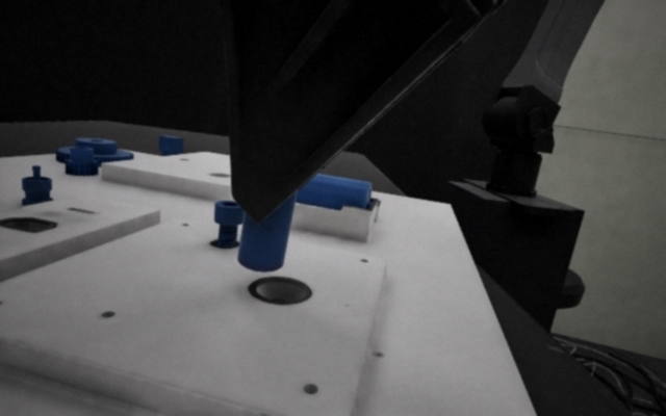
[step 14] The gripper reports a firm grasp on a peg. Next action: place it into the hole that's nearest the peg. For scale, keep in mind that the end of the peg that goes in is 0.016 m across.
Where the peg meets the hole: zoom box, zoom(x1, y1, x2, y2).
zoom(160, 190, 340, 370)
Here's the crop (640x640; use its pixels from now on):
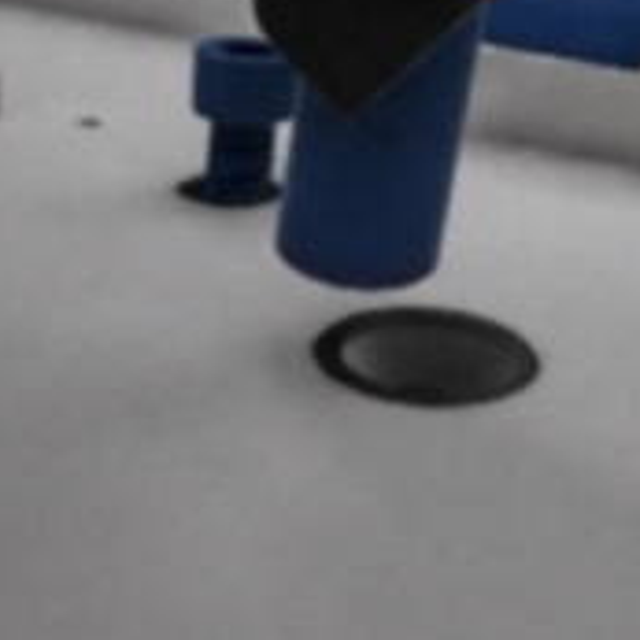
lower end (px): (357, 253)
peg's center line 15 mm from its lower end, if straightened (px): (370, 106)
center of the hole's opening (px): (429, 353)
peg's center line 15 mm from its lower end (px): (379, 111)
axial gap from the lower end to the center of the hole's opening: 9 mm
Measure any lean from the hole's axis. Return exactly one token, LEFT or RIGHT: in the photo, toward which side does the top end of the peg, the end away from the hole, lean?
RIGHT
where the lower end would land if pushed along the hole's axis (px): (349, 340)
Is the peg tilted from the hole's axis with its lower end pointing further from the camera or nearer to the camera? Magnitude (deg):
further, 4.5°
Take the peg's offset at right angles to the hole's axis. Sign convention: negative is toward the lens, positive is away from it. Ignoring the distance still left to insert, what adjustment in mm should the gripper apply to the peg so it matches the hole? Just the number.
-2
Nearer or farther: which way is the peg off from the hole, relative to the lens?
Farther
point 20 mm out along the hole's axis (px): (449, 161)
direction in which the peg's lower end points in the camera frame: [-0.20, 0.94, 0.29]
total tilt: 5.8°
